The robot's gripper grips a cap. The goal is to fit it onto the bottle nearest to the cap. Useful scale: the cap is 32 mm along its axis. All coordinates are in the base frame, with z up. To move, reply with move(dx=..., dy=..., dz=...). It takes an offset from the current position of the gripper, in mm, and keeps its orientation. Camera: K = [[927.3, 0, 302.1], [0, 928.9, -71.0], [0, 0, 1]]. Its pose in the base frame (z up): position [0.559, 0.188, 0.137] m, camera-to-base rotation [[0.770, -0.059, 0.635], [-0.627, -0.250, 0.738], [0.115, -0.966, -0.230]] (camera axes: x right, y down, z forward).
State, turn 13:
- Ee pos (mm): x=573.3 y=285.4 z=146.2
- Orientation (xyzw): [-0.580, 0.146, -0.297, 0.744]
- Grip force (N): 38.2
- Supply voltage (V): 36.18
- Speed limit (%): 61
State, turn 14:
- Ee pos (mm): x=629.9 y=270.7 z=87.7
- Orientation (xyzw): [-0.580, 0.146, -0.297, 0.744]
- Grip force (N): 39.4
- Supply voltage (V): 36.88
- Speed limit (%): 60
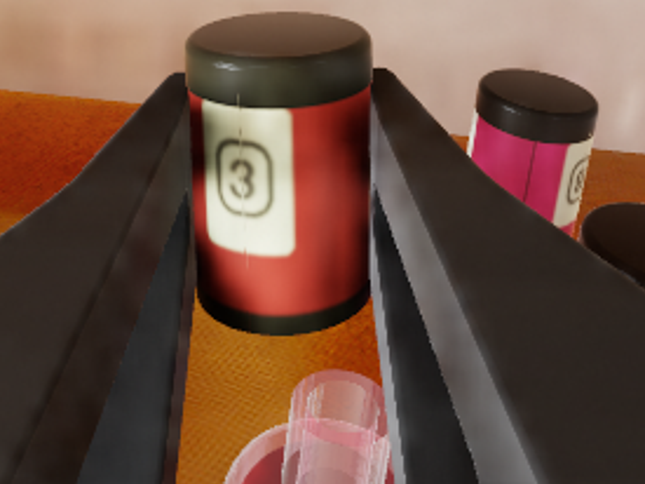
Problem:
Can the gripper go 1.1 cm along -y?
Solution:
move(dx=0.0, dy=-11.0, dz=0.0)
